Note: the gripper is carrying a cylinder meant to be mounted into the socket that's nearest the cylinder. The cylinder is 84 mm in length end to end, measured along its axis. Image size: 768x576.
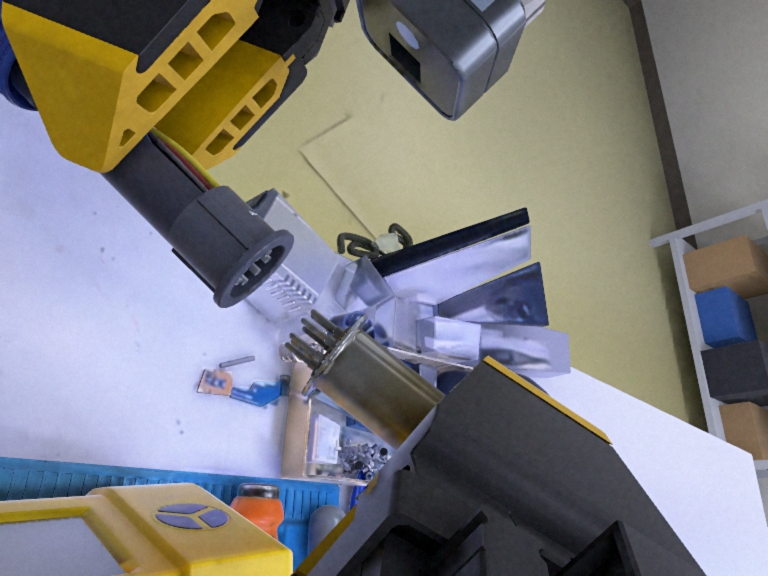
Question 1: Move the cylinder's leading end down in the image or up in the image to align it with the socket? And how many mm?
up, 2.9 mm
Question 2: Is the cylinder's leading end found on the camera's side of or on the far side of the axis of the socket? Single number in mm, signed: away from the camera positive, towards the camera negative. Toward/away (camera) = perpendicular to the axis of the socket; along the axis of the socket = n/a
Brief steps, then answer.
Leading end at [299, 326], socket at [258, 272]
Gap along the axis ≈ 20.4 mm
Pushed straight in, it lands at [249, 278]
Its miss has a component of 1.5 px towards the camera
Scale that way ≈ 0.85 px/mm
Offset = 1.5 / 0.85 = 1.8 mm
Final answer: -1.8
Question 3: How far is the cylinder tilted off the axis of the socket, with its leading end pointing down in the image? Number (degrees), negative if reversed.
6
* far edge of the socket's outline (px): [263, 278]
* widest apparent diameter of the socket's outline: 73 px
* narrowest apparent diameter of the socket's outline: 18 px
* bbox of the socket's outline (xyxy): [230, 246, 284, 298]
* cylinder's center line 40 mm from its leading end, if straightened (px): [398, 425]
